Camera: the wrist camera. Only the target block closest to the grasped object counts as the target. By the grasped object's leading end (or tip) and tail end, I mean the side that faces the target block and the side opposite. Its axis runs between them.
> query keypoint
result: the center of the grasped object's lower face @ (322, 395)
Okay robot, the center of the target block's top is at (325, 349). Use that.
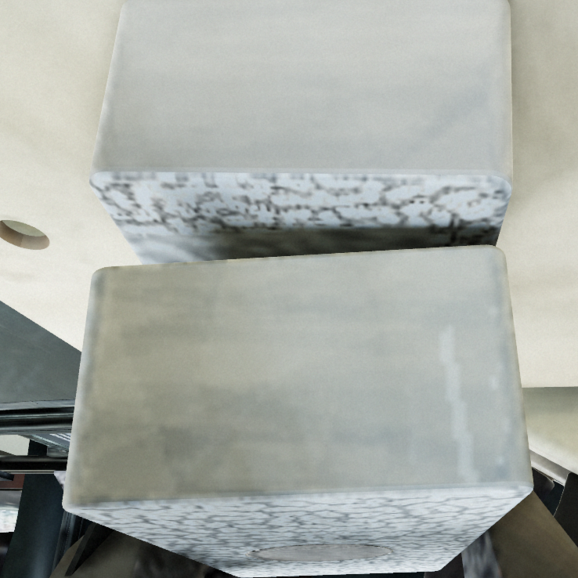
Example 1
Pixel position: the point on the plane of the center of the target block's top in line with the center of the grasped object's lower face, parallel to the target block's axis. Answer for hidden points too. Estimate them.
(325, 358)

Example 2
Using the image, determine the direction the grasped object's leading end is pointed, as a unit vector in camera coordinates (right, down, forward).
[-0.03, -0.94, 0.33]

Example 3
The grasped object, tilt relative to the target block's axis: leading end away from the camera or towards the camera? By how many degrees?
Away, 1.3°

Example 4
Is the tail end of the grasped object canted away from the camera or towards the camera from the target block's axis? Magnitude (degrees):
Towards, 1.3°

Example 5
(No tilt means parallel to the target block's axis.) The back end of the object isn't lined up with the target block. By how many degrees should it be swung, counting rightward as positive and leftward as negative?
-6.1°

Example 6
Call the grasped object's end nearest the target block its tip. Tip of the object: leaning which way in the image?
Left

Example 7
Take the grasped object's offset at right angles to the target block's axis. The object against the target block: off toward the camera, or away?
away

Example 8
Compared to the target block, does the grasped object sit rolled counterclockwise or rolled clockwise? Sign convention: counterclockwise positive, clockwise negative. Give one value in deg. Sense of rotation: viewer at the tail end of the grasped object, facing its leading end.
-1.1

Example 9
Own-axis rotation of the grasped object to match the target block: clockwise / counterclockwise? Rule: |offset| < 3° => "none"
none

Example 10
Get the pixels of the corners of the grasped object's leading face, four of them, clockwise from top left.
(83, 264), (509, 240), (432, 455), (239, 463)

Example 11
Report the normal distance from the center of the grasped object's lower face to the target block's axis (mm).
3.0 mm
